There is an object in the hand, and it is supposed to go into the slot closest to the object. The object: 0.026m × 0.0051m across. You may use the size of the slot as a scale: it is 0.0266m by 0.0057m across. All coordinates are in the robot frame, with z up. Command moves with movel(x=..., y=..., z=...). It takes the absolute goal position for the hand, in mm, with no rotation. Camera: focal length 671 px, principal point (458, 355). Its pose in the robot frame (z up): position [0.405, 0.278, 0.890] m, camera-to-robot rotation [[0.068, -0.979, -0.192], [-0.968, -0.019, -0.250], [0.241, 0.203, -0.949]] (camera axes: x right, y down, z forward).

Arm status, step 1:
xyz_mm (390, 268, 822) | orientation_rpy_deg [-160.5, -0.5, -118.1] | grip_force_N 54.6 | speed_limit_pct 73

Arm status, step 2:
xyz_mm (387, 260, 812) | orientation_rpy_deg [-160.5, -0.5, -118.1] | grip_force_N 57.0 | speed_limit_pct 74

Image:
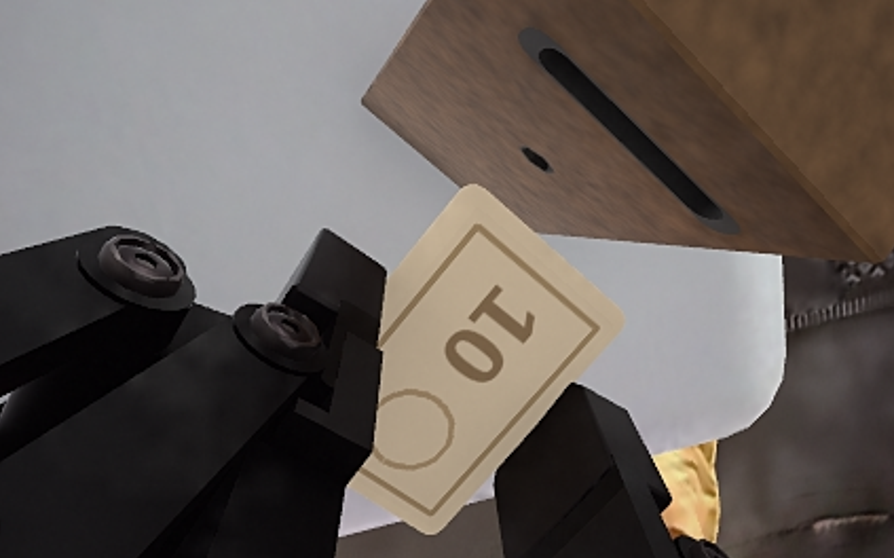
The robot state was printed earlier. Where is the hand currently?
(387, 260, 812)

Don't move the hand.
movel(x=387, y=260, z=812)

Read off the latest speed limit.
74%

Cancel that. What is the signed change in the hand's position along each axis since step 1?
(-3, -8, -10)

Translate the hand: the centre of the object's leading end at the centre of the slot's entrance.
movel(x=399, y=255, z=819)
